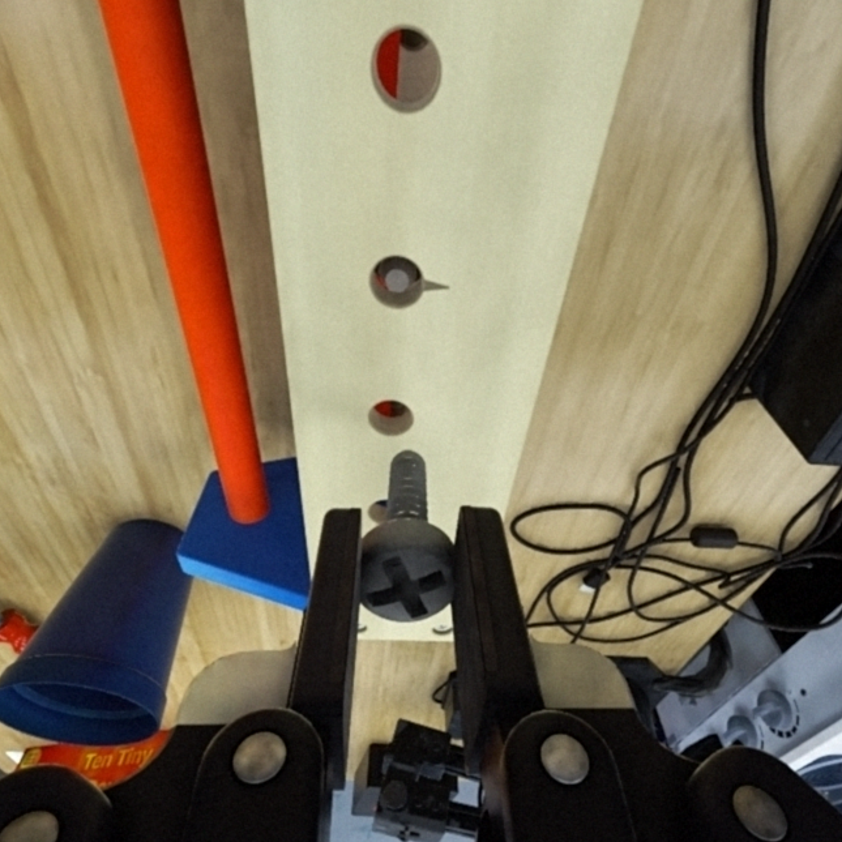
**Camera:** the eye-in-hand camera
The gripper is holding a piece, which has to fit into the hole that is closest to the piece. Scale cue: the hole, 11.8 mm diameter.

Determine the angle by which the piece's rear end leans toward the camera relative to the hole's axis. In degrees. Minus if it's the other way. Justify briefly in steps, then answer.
Leading end at (408, 458)
50 mm back along its center line: (405, 588)
If it were straight, that would be at (403, 631)
The difference has a component of 35.4 px toward the camera
At about 2.97 px/mm, that's 35.4 / 2.97 = 11.9 mm
Its rear end leans asin(11.9 / 50) = 14° that way, so its leading end points away from the camera
=> 14
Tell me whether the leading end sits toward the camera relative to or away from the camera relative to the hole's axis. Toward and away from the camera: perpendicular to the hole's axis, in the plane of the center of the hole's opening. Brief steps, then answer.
Leading end at (408, 458), hole at (391, 418)
Gap along the axis ≈ 18.7 mm
Pushed straight in, it lands at (409, 414)
Its miss has a component of 4.8 px toward the camera
Scale that way ≈ 2.78 px/mm
Offset = 4.8 / 2.78 = 1.7 mm
=> toward
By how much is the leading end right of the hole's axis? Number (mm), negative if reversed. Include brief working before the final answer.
Leading end at (408, 458), hole at (391, 418)
Gap along the axis ≈ 18.7 mm
Pushed straight in, it lands at (409, 414)
Its miss has a component of 18.1 px right
Scale that way ≈ 3.49 px/mm
Offset = 18.1 / 3.49 = 5.2 mm
=> 5.2
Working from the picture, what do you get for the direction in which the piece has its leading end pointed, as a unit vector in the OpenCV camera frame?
[-0.05, -0.49, 0.87]
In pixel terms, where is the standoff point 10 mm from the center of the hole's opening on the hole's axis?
(389, 440)
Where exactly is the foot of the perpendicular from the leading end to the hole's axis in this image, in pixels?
(388, 462)
